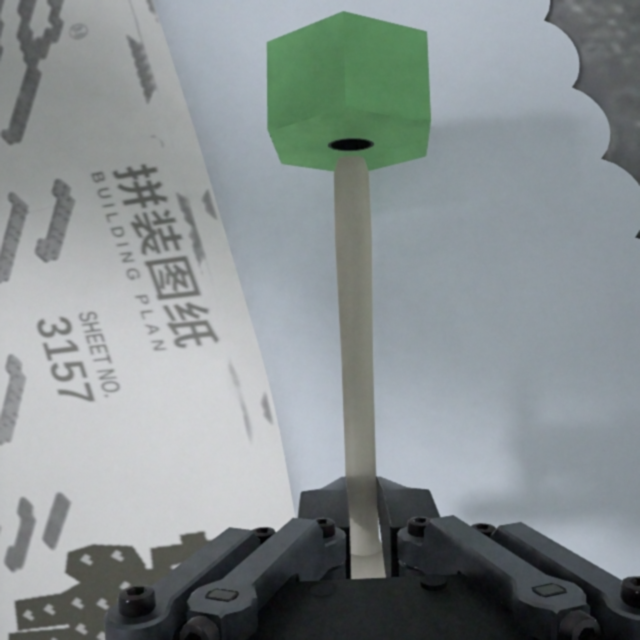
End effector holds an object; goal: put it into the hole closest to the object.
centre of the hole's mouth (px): (350, 144)
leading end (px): (350, 156)
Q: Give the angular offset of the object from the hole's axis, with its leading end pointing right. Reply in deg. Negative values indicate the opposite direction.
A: 0
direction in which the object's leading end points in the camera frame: [-0.02, -0.99, 0.16]
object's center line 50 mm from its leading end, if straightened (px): (354, 307)
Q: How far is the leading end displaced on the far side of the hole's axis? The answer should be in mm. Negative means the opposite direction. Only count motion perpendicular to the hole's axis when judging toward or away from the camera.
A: -5.7
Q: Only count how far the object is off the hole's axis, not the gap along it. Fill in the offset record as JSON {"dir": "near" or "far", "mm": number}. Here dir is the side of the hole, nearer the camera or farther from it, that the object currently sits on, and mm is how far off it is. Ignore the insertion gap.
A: {"dir": "near", "mm": 5.7}
